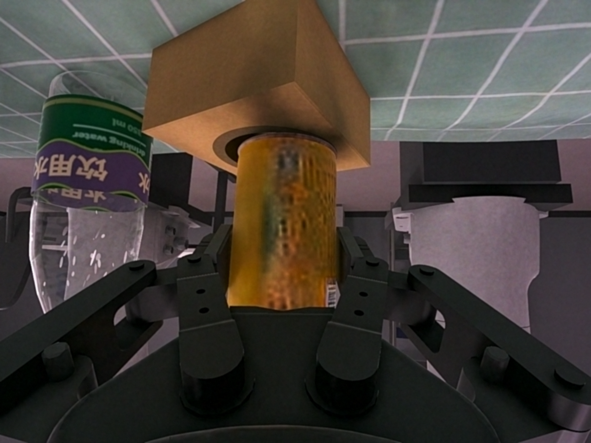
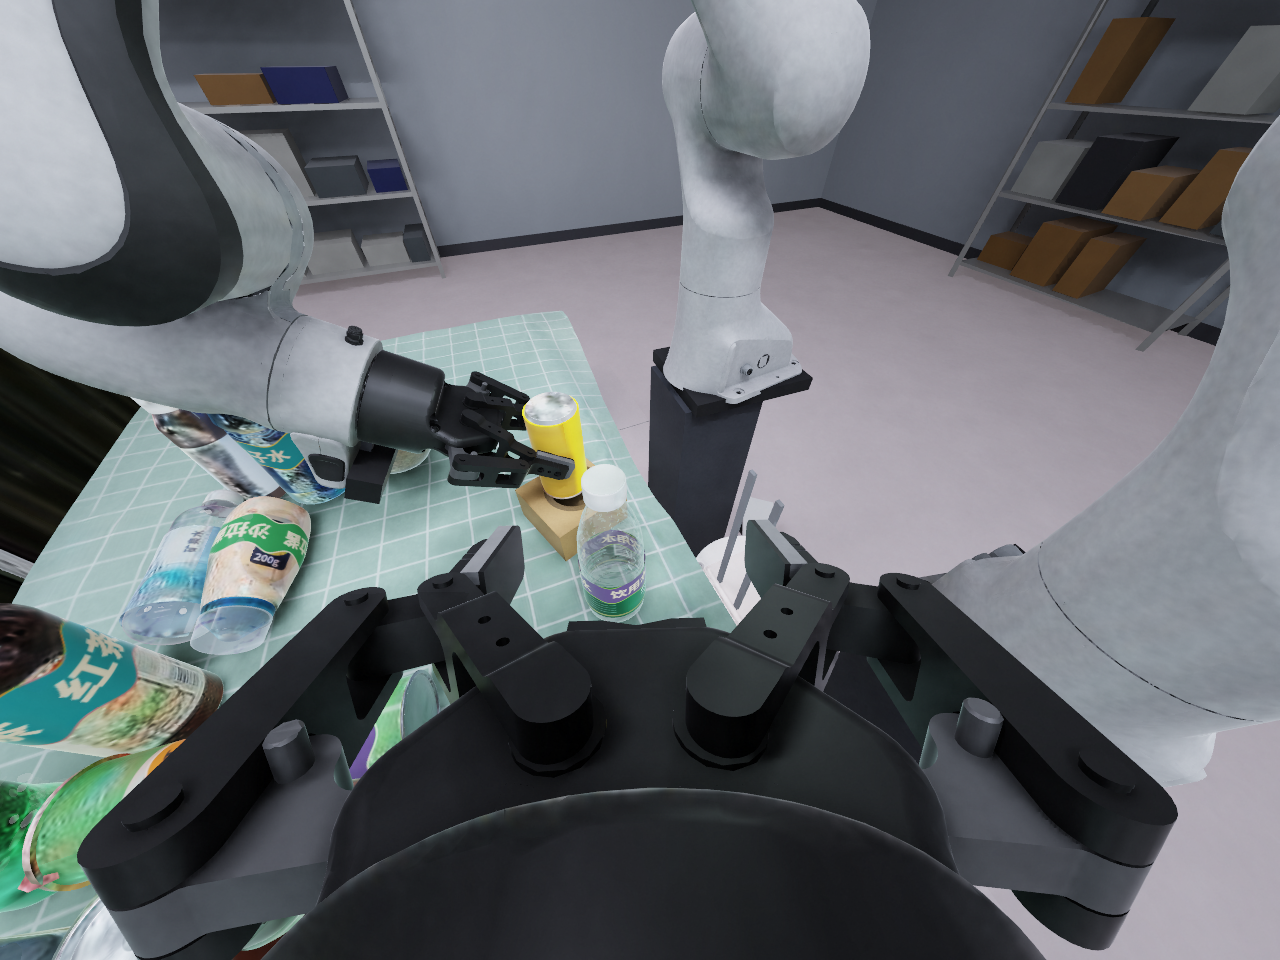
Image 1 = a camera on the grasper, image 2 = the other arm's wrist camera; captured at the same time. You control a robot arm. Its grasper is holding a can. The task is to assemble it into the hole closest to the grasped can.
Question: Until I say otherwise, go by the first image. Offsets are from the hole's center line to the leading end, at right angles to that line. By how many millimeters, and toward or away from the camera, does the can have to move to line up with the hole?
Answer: 9.3 mm away from the camera.
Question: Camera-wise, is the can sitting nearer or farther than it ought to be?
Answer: nearer
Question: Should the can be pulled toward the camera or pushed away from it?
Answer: pushed
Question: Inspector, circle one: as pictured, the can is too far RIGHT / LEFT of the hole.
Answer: Right
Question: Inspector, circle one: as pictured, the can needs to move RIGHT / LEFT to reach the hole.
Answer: Left
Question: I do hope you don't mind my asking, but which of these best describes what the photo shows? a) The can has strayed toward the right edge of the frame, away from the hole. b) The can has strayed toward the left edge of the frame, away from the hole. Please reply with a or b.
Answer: a
